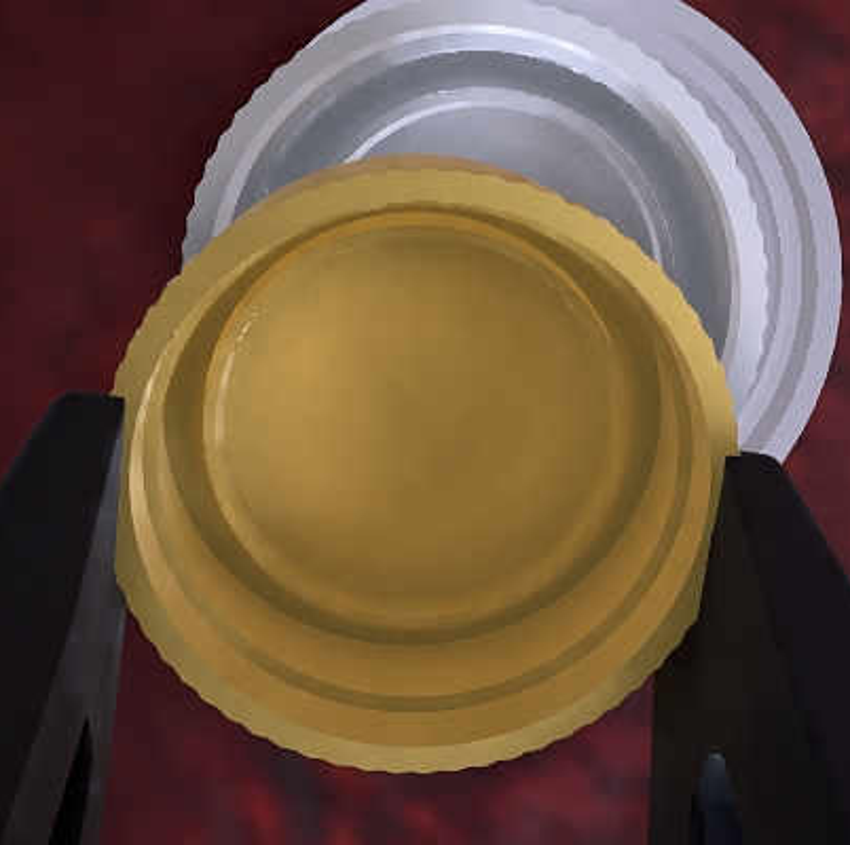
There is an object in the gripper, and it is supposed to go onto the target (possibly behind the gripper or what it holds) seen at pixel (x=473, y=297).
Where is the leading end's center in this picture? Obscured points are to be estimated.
x=415, y=411
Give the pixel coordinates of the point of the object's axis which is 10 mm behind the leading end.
x=423, y=469
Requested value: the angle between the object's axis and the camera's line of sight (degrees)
17.4
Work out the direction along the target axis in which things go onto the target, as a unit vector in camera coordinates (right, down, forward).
[0.00, -0.17, 0.99]
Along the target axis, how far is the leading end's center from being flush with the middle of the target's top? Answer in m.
Hard to tell when looking along the axis: roughly 0.0000 to 0.0070 m. A side view would help.
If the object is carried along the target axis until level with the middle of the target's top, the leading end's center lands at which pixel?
x=422, y=400
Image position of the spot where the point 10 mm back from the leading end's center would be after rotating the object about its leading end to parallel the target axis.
x=398, y=442
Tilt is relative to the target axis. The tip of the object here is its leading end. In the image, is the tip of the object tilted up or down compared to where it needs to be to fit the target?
up
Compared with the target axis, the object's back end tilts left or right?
Right
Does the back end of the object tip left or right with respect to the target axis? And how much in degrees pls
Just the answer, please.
7.3° right
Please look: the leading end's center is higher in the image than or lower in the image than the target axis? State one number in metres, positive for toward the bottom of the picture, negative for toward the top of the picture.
0.0062
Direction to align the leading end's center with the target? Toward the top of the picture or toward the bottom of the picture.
Up
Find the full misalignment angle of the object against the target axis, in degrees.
10.9
